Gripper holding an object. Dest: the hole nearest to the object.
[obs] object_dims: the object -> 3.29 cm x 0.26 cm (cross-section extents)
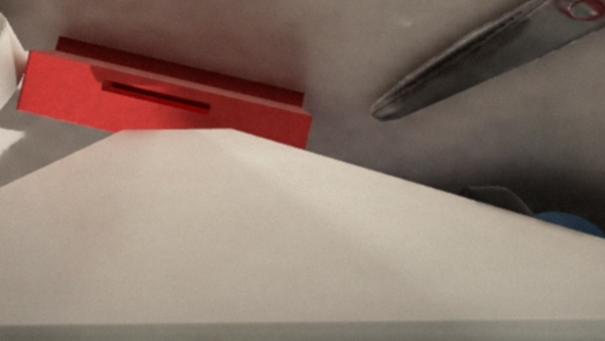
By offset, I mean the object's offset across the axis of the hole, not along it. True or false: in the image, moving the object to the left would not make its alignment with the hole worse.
True

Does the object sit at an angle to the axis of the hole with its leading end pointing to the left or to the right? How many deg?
left, 3 degrees

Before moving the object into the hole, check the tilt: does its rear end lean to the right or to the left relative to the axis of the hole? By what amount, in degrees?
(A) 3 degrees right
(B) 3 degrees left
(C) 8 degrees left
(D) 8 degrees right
A

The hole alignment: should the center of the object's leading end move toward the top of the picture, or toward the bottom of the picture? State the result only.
up

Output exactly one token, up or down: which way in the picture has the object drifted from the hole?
down

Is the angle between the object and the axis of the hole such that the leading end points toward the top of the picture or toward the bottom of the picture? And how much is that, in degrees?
down, 3 degrees

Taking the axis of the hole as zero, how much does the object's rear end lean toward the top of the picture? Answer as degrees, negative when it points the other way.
3

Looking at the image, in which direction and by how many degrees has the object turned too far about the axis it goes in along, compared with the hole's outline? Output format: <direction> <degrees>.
counterclockwise 14

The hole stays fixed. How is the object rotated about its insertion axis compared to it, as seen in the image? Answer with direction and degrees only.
counterclockwise 14 degrees

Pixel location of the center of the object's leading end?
(177, 133)

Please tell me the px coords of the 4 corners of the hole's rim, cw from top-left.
(102, 79), (211, 104), (208, 115), (100, 90)

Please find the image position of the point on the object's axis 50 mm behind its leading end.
(179, 138)

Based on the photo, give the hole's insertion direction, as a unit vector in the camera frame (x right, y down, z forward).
[0.06, -0.05, 1.00]

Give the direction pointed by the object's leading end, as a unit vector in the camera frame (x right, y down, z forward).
[0.01, 0.00, 1.00]

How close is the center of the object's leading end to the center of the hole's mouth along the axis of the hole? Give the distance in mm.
Unclear from nearly end-on: roughly 0 to 22 mm. A side view would settle it.

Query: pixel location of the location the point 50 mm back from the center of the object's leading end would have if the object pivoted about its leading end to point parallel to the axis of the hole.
(168, 147)

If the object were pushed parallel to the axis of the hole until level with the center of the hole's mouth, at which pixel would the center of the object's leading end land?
(179, 130)

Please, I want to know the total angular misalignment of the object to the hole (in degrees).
4 degrees
